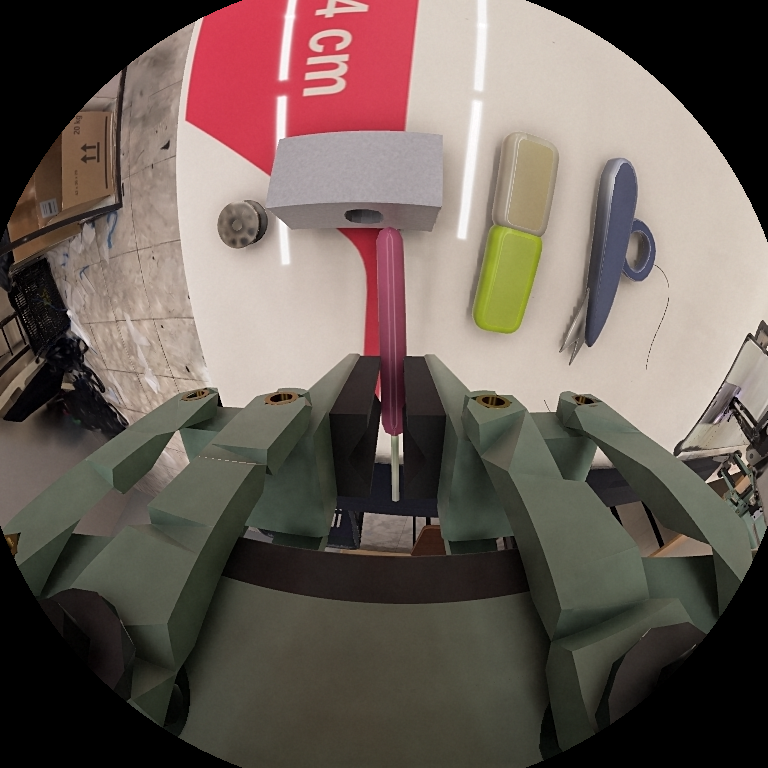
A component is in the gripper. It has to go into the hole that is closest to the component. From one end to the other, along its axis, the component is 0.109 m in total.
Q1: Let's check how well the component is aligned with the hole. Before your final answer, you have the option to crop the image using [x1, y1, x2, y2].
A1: [340, 170, 500, 330]
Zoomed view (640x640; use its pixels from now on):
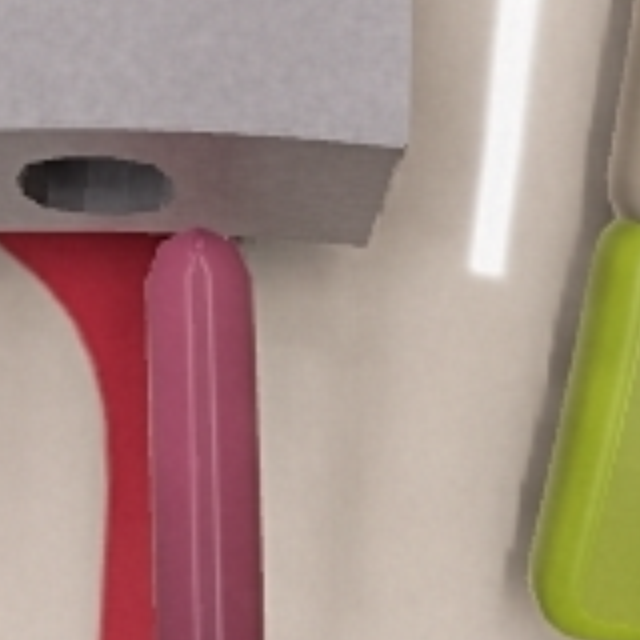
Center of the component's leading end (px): [198, 231]
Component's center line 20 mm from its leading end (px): [204, 432]
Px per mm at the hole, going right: 10.2
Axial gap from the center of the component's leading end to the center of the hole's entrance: 6 mm
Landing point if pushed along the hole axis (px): [201, 178]
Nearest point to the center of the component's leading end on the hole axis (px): [92, 239]
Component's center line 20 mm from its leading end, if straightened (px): [184, 432]
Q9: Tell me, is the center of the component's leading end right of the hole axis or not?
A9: Yes
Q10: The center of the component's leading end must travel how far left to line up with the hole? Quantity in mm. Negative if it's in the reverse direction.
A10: 10
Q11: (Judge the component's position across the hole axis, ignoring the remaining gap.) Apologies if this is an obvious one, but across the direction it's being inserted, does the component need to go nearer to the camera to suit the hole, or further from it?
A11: further
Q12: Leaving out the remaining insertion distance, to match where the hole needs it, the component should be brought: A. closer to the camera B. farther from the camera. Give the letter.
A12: B
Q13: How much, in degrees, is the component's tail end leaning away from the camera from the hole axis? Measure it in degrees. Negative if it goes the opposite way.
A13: -2
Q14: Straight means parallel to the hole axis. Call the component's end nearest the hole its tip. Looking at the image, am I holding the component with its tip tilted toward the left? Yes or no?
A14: Yes
